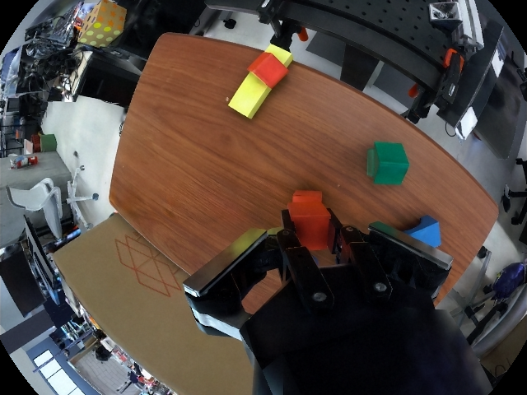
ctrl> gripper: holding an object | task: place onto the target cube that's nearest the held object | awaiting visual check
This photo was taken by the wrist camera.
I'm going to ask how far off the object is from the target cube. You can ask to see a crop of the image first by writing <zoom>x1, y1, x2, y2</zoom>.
<zoom>250, 150, 350, 250</zoom>
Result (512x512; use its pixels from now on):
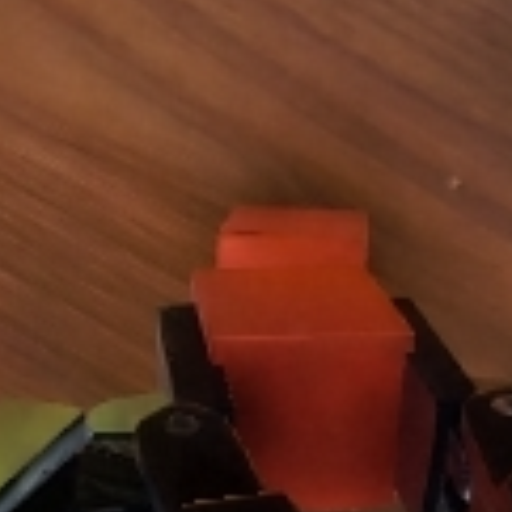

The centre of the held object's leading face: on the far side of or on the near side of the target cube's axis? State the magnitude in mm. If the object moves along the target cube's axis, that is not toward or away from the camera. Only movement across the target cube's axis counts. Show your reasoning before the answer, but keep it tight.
Leading end at (274, 346), target cube at (289, 308)
Gap along the axis ≈ 28.1 mm
Pushed straight on, it lands at (288, 305)
Its miss has a component of 2.9 px to the near side
Scale that way ≈ 4.96 px/mm
Offset = 2.9 / 4.96 = 0.6 mm
Final answer: 0.6 mm to the near side

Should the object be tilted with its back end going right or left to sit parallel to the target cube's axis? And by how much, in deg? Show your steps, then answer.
Leading end at (274, 346)
30 mm back along its center line: (310, 425)
If it were straight, that would be at (254, 406)
The difference has a component of 59.3 px right
At about 7.0 px/mm, that's 59.3 / 7.0 = 8.5 mm
Its back end leans asin(8.5 / 30) = 16° that way, so its leading end points left
Final answer: 16° left

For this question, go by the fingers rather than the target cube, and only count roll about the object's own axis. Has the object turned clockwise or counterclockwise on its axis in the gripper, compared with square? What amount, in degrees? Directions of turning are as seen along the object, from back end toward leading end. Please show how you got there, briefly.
Across its leading end, its midline runs from (188, 348) to (358, 344)
Square in the fingers, that would run from (188, 349) to (358, 343)
So it's rolled about 1° clockwise
Final answer: 1° clockwise

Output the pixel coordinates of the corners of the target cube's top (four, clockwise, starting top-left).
(217, 230), (367, 236), (359, 385), (214, 376)

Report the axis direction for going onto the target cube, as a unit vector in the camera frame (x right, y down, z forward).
[0.28, -0.19, 0.94]

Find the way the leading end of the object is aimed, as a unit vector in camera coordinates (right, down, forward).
[0.01, -0.29, 0.96]
